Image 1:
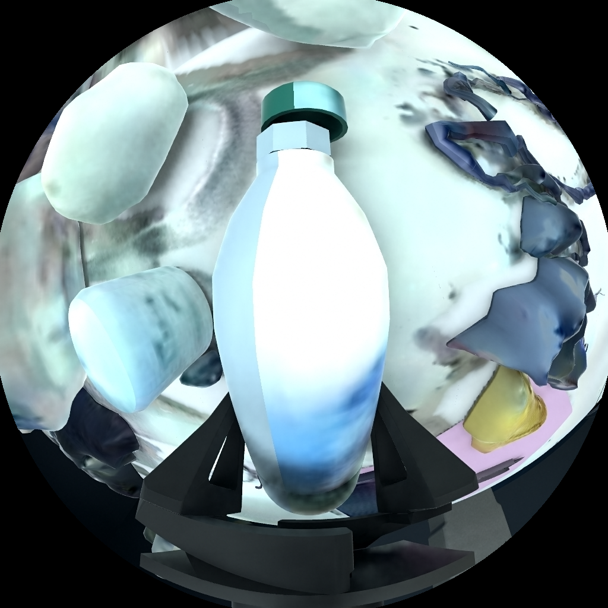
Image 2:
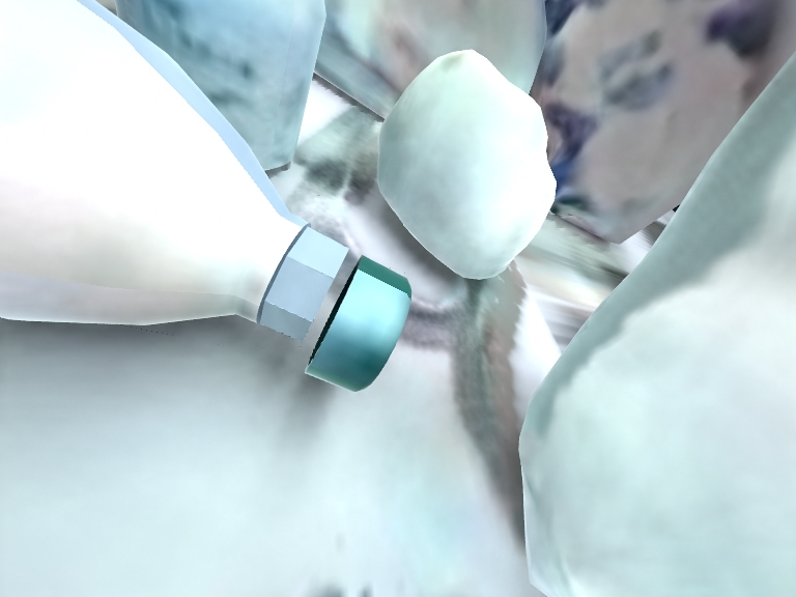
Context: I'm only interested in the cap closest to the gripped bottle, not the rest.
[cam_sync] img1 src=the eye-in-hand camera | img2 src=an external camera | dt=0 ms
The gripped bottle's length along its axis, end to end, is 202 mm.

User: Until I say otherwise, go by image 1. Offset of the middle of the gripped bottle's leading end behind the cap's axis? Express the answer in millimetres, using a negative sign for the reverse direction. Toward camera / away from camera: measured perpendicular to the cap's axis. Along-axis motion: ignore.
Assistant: -0.3
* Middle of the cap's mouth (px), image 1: [304, 130]
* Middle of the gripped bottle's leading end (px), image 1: [293, 138]
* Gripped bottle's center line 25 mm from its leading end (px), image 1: [296, 195]
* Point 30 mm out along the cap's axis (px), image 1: [307, 198]
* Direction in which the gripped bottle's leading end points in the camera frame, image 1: [-0.04, -0.96, -0.28]
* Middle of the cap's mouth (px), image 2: [333, 311]
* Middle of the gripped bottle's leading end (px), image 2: [327, 292]
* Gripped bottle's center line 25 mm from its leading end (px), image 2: [235, 249]
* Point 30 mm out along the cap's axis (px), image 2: [220, 259]
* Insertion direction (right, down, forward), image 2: [0.87, 0.44, 0.22]
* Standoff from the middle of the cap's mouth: 3.8 mm
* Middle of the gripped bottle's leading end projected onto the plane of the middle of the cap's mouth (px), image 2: [339, 298]
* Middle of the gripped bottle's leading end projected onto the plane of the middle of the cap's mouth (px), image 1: [293, 130]
